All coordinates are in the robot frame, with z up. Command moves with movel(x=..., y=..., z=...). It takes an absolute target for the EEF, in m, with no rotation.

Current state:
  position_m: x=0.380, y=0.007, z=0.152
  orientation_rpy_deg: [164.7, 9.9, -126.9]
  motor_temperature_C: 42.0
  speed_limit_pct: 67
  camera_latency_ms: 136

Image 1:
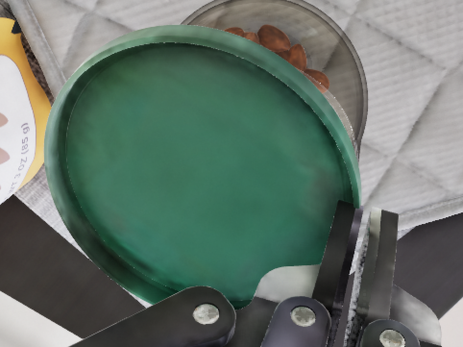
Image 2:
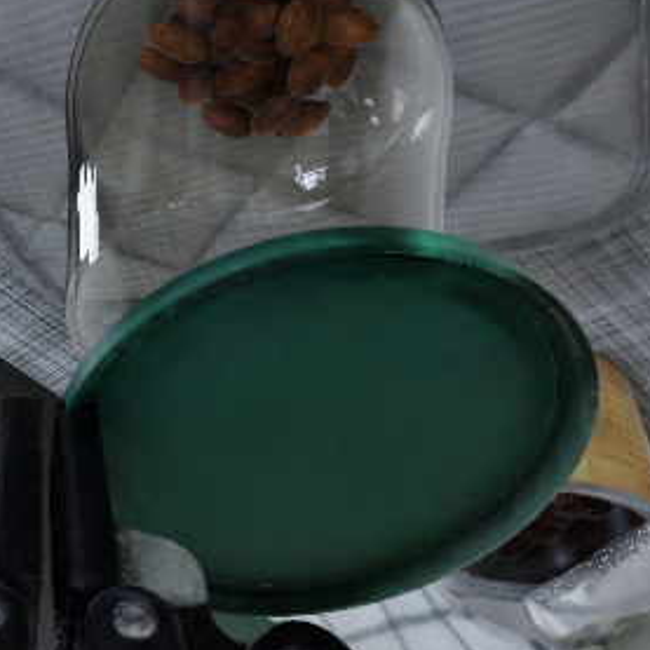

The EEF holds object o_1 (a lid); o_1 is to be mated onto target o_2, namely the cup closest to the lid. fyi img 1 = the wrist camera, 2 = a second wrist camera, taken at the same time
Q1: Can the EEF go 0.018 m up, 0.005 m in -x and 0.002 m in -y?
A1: movel(x=0.375, y=0.005, z=0.170)
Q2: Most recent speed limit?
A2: 67%
